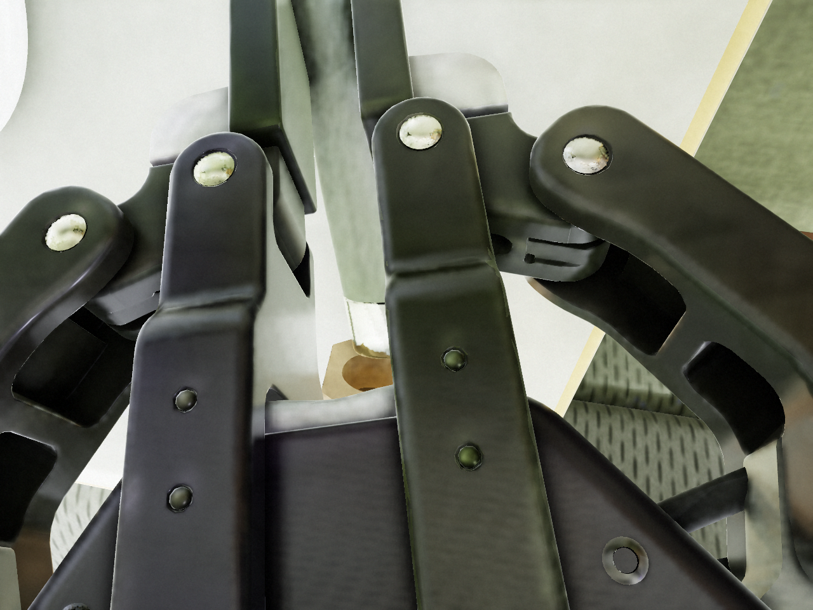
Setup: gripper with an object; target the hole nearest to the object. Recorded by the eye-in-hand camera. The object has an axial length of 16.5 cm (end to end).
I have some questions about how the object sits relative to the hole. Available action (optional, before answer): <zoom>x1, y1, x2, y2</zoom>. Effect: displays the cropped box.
<zoom>140, 100, 520, 480</zoom>
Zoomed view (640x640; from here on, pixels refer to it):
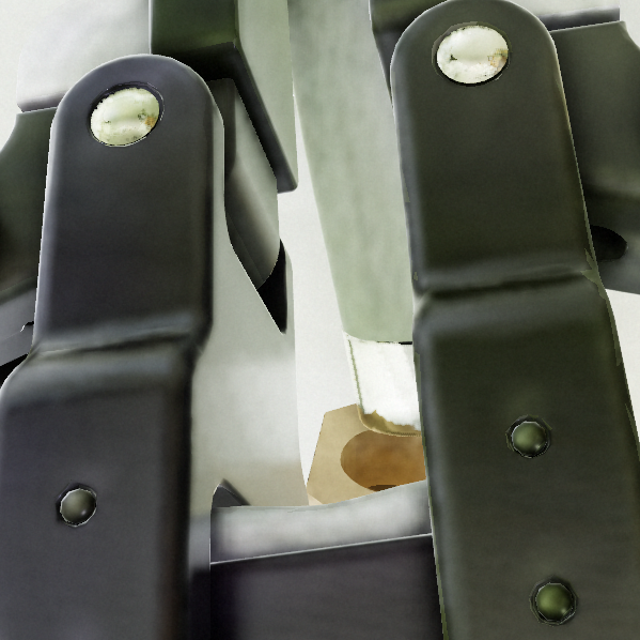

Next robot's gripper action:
Swing the object's tail end 10° to the right and 14° toward the viewer, pivoting on its leading end. Shift the object 2.0 mm to the left and 4.2 mm toward the viewer. Then push it straight in.

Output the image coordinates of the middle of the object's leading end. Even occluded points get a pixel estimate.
(416, 420)

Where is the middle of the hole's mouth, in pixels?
(400, 461)

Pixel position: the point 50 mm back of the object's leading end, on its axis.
(357, 82)

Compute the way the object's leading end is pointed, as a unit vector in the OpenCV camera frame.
[0.12, 0.81, 0.57]

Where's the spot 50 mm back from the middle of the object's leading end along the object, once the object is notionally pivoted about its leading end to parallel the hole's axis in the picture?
(430, 135)

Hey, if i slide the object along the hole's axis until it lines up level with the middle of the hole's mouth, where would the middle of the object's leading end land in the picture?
(415, 438)
